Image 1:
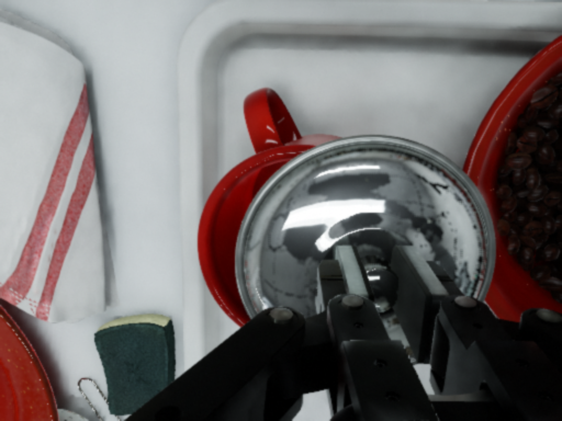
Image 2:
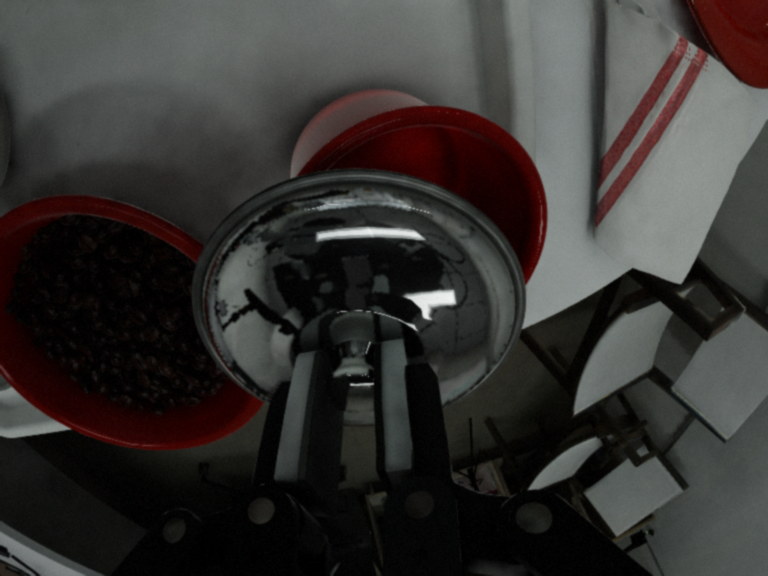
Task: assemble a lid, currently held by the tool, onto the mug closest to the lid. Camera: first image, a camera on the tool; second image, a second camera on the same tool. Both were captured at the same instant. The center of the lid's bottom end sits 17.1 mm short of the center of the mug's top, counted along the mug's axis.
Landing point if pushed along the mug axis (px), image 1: [364, 247]
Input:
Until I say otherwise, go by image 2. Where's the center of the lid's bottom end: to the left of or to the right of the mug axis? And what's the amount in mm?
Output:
25.4 mm left
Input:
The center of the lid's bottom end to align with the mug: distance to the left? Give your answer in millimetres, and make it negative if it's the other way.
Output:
-25.4
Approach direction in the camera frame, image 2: [-0.21, -0.59, 0.78]
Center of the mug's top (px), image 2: [423, 258]
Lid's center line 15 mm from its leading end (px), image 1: [371, 280]
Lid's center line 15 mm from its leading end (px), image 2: [357, 369]
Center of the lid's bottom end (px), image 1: [364, 262]
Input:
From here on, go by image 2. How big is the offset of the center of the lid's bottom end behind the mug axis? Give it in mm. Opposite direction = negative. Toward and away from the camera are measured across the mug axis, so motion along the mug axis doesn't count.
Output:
2.3
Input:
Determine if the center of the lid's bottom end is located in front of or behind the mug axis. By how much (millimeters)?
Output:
2.3 mm behind
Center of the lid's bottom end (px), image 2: [358, 329]
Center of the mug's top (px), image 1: [302, 254]
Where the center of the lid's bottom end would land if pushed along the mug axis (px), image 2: [349, 292]
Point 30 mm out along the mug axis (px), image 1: [291, 284]
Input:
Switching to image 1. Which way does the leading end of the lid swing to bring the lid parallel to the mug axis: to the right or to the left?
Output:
Right
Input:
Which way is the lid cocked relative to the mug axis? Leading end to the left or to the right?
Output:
Left
